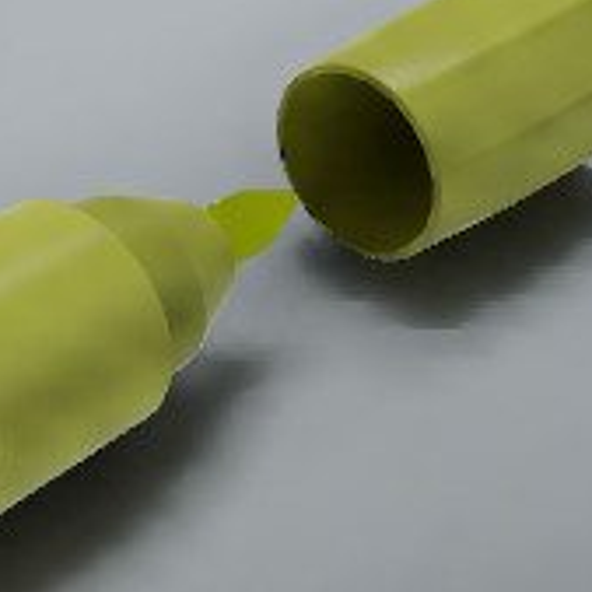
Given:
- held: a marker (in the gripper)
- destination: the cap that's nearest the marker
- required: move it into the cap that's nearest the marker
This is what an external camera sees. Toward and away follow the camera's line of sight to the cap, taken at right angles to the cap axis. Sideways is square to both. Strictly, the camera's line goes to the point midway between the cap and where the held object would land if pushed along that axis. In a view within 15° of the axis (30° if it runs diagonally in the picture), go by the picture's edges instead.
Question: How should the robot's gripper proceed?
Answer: It's lined up and straight, so push it straight in.

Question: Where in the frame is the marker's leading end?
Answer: x=278, y=203

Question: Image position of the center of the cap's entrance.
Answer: x=356, y=163

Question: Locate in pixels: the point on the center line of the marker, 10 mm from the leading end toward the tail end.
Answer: x=161, y=268

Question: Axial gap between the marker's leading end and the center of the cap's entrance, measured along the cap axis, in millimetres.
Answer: 7 mm

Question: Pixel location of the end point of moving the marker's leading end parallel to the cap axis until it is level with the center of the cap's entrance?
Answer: x=350, y=164
